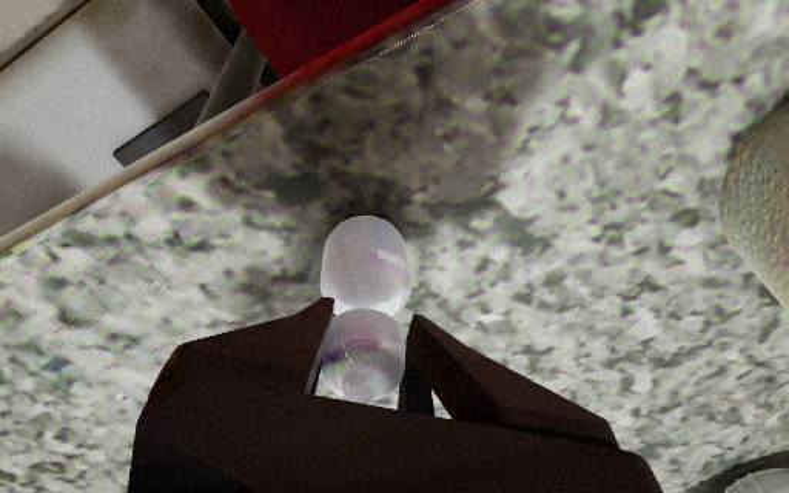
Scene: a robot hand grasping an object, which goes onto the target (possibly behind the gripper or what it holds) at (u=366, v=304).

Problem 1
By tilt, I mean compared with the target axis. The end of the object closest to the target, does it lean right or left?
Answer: It leans right.

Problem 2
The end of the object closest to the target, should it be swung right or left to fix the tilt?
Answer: It should be swung left.

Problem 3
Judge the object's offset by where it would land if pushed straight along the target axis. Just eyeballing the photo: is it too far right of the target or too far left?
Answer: It's too far left.

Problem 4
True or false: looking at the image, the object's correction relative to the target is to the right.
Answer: True

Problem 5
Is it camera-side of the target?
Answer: Yes.

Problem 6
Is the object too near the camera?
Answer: Yes
